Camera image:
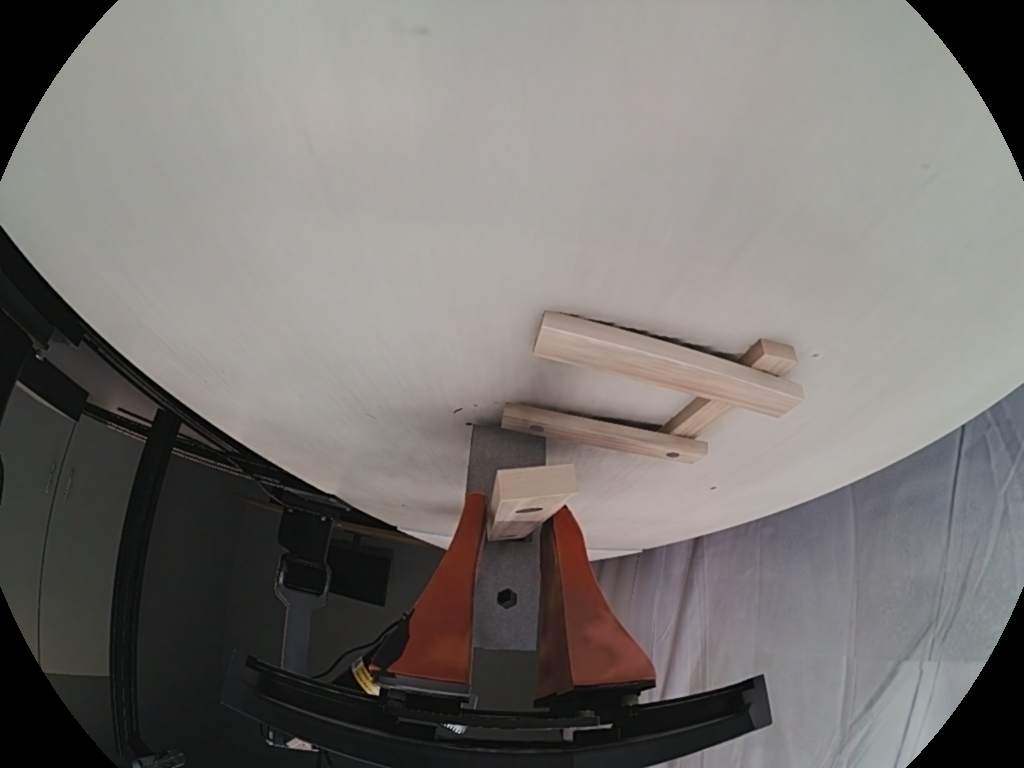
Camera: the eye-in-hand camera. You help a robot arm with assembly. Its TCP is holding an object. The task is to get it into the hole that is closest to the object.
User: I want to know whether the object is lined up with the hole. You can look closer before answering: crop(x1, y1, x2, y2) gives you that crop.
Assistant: crop(440, 470, 550, 580)
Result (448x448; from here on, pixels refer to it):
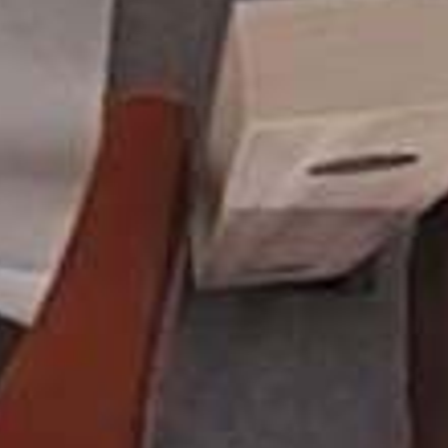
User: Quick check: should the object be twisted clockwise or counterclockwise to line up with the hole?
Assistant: clockwise
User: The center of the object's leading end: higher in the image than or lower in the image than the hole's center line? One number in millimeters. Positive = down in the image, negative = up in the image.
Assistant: 1.3
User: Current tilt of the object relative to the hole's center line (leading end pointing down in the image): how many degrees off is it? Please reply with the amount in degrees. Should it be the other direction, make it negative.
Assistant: 1
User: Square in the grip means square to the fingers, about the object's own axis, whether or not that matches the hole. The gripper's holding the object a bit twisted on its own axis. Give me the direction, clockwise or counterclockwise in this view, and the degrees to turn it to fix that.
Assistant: Clockwise, 10°
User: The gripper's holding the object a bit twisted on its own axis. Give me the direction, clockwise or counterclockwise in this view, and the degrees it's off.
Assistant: Counterclockwise, 10°
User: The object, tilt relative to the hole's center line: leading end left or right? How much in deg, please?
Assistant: right, 1 degree
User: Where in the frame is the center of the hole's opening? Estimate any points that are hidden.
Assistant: [293, 246]
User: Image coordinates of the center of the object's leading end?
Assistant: [265, 253]
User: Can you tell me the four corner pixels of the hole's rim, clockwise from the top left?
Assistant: [210, 196], [380, 209], [375, 294], [203, 282]
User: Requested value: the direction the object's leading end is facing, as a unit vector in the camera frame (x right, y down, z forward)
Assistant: [-0.08, 0.47, 0.88]
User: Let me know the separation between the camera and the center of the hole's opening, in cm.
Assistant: 19.9 cm
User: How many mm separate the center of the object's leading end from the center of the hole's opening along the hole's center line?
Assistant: Hard to tell from nearly end-on: roughly 0 to 18 mm. A side view would help.
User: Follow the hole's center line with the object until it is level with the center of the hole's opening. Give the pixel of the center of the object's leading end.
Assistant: [263, 256]
